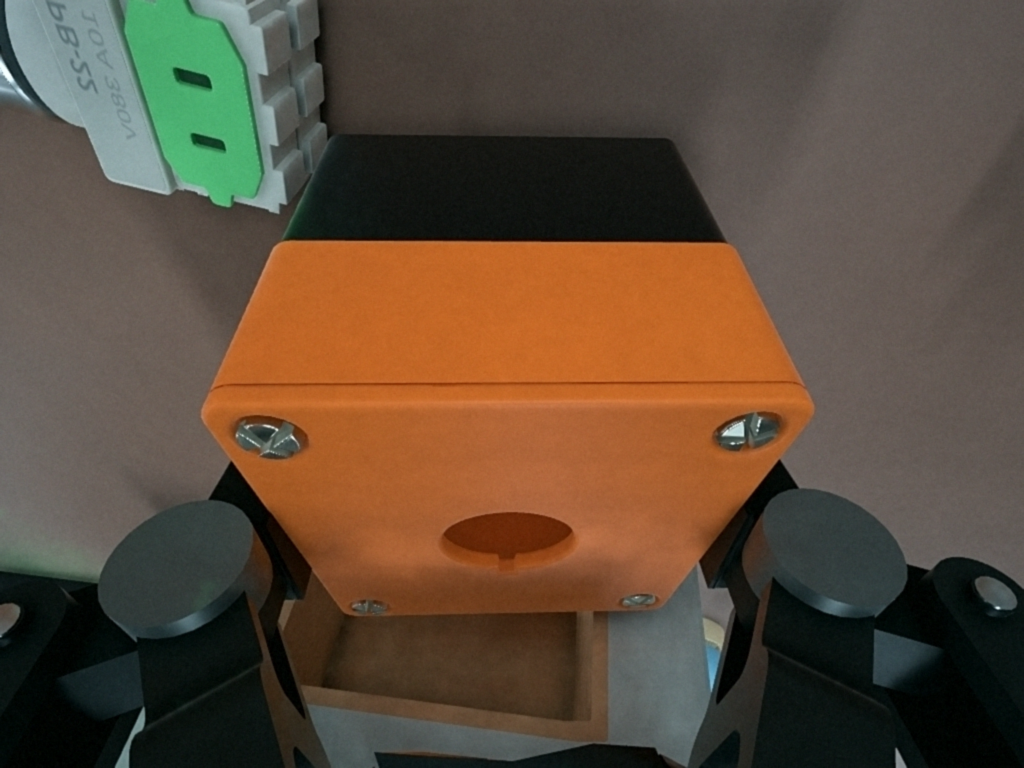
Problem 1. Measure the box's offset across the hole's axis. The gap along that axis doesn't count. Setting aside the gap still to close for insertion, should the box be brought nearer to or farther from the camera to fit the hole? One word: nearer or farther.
nearer
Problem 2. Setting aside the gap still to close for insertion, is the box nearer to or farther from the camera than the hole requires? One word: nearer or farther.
farther
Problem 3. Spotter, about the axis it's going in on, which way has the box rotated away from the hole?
Counterclockwise
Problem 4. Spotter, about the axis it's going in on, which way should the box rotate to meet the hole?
Clockwise
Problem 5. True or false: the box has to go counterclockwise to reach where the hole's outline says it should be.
False.
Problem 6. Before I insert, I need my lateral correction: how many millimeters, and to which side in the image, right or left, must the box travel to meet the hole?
14 mm, left
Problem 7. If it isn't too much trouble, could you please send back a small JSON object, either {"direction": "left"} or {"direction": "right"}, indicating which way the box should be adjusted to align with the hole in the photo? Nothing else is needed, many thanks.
{"direction": "left"}
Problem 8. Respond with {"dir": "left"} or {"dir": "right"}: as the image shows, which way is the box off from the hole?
{"dir": "right"}
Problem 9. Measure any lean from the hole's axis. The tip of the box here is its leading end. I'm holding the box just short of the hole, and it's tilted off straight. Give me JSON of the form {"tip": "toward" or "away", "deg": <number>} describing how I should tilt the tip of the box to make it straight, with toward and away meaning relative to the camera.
{"tip": "toward", "deg": 2}
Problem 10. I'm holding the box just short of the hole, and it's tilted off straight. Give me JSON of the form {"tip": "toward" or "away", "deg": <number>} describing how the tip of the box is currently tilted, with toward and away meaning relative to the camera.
{"tip": "away", "deg": 2}
